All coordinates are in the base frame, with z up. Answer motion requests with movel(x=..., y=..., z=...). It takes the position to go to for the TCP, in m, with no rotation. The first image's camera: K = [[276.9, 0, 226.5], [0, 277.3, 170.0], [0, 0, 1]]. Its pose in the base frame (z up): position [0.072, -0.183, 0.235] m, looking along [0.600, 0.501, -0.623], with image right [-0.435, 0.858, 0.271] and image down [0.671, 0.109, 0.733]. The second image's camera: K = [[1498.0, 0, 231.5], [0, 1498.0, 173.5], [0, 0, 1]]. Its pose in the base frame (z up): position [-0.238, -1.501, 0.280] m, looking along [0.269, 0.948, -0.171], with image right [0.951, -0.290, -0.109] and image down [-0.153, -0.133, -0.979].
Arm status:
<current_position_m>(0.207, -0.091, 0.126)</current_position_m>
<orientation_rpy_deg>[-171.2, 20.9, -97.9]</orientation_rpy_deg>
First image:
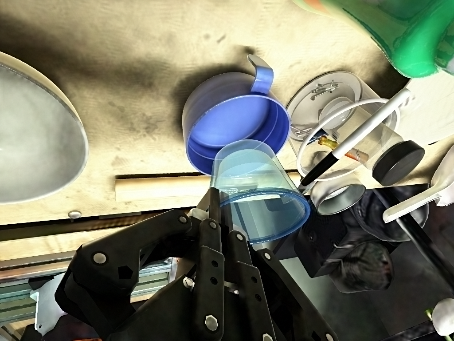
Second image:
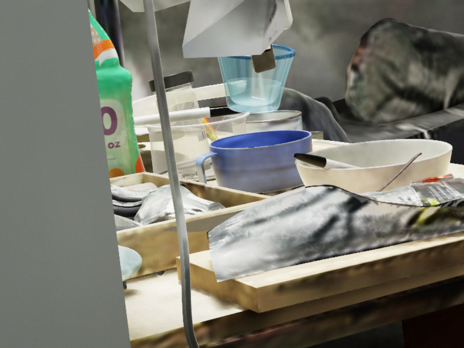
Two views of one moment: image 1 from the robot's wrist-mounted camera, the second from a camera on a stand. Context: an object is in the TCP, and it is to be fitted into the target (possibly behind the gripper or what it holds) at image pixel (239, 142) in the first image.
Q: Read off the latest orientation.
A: [-171.2, 20.9, -97.9]
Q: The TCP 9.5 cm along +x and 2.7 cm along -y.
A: movel(x=0.302, y=-0.118, z=0.126)
